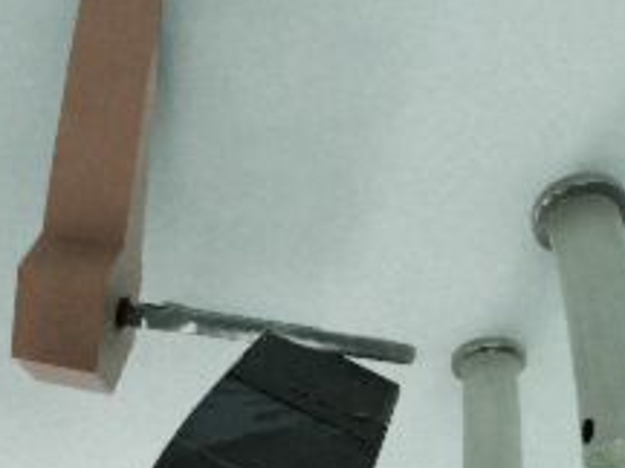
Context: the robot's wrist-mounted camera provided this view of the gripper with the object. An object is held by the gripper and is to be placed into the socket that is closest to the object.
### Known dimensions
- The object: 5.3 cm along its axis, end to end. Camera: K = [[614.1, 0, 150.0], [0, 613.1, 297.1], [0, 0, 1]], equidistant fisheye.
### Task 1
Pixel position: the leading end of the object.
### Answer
(124, 312)
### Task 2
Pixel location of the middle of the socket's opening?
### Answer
(122, 314)
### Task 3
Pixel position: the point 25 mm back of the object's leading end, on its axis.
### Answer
(260, 333)
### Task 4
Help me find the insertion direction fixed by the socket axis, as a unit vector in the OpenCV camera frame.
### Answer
[-0.97, -0.15, 0.19]
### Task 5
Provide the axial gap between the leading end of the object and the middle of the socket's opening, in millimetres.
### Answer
1.1
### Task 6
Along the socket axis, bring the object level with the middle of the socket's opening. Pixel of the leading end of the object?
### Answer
(118, 311)
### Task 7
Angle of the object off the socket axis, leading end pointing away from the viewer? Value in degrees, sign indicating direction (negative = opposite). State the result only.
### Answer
-1
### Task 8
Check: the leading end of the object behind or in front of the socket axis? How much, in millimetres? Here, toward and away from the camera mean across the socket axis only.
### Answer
Hard to tell from this view: probably between 11.0 mm in front and 0.0 mm. I'd look again from closer, or from another side.
